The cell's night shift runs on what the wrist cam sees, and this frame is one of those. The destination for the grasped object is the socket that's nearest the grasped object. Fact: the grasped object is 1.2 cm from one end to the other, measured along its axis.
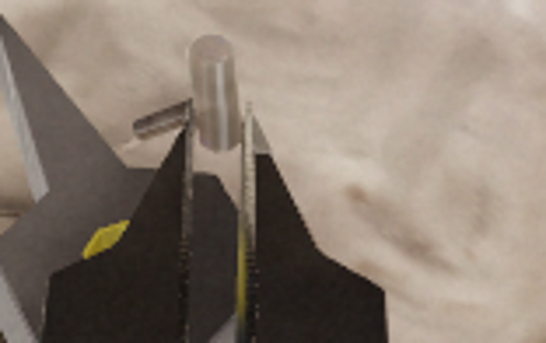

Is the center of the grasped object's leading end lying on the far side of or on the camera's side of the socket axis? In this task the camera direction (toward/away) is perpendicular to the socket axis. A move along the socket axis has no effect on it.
Far side
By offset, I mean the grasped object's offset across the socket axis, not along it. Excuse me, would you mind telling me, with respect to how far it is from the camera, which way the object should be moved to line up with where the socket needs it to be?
Nearer the camera
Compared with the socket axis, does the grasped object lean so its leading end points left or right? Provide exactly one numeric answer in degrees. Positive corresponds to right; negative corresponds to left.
6
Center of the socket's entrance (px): (132, 257)
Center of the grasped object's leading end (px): (221, 140)
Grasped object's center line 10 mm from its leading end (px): (212, 64)
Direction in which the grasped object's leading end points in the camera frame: [0.08, 0.73, 0.67]
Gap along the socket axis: 13.2 mm
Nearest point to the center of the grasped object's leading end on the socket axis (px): (130, 169)
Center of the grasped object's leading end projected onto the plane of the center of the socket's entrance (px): (218, 228)
